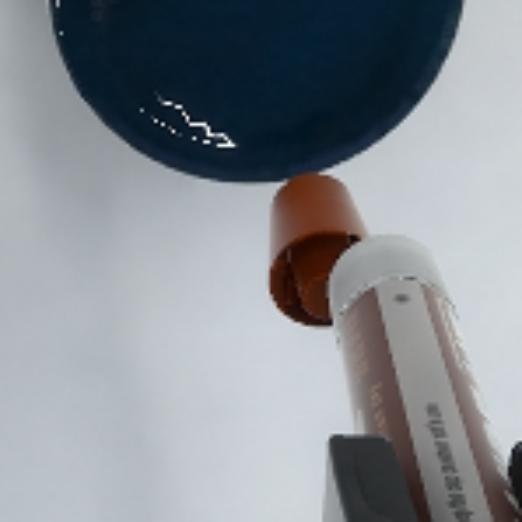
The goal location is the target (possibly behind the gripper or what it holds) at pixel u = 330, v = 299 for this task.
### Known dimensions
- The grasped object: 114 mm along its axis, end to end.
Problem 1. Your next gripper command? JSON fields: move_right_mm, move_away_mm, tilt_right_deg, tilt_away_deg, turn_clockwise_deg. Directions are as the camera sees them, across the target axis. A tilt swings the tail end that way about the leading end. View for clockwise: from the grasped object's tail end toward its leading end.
{"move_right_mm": -8.8, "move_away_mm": 1.5, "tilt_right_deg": 0, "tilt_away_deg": 8, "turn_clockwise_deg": 0}
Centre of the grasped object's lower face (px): (385, 286)
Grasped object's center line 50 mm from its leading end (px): (427, 451)
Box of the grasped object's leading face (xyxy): [327, 233, 442, 337]
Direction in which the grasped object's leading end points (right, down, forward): [0.01, -0.48, 0.88]
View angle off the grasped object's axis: 25 degrees
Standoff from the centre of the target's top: 0.2 cm
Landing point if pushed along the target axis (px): (383, 278)
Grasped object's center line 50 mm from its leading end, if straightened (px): (440, 494)
